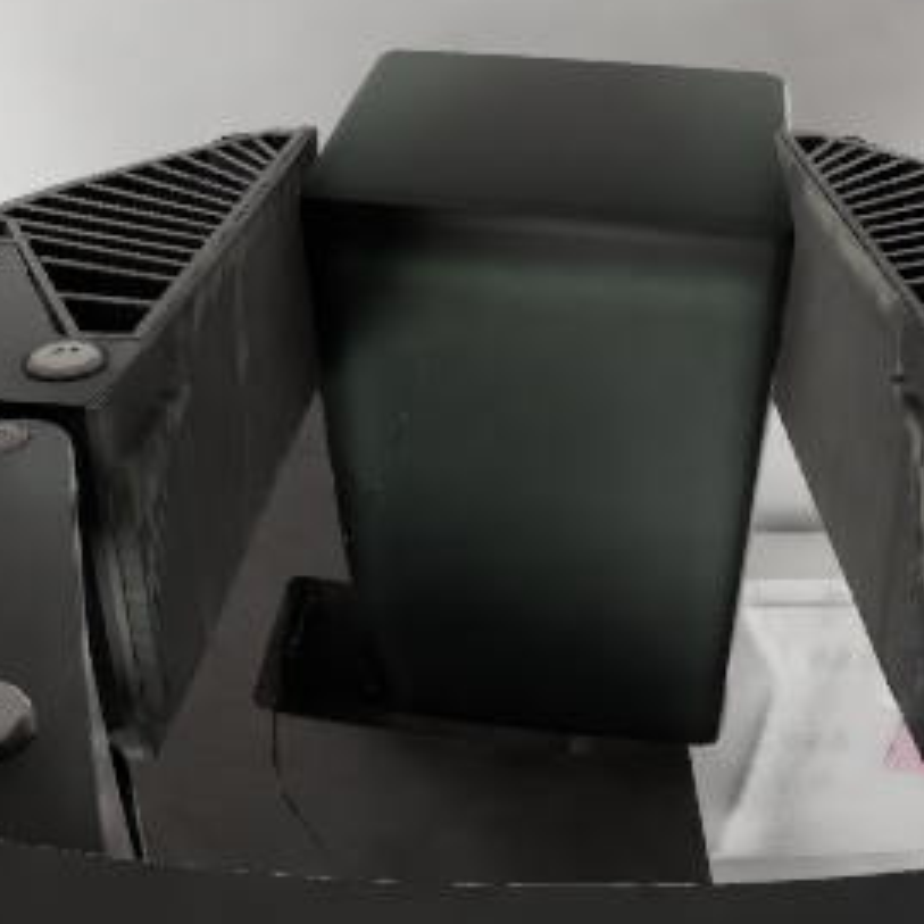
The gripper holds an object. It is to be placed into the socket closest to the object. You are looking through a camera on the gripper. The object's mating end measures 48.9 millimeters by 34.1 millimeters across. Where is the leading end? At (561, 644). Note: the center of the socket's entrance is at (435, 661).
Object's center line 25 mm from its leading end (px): (561, 533)
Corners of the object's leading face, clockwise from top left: (425, 544), (727, 572), (718, 752), (378, 715)
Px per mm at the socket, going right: 6.6
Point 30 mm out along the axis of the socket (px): (462, 495)
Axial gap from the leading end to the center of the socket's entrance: 0.94 cm
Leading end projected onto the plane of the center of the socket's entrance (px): (550, 693)
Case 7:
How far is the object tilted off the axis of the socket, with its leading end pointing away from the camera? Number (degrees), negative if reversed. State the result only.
+18
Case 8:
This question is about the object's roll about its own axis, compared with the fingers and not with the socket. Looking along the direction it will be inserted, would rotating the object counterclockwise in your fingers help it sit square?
Yes
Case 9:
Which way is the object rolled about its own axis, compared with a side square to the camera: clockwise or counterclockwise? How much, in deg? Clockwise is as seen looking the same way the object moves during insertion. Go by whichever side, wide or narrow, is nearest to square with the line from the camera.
7 deg clockwise
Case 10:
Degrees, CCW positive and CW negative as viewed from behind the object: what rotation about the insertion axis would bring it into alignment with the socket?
7°
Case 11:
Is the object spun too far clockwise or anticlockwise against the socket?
clockwise
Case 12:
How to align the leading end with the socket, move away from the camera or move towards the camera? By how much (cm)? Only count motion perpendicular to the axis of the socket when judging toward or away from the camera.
0.25 cm away
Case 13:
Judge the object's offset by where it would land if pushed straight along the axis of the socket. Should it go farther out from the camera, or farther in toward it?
Farther out from the camera, 2.5 mm.
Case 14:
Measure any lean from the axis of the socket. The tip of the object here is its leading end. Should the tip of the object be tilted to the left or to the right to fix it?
The tip should be tilted to the left.
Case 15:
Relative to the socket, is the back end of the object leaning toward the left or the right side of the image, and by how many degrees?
Toward the left side, 8 degrees
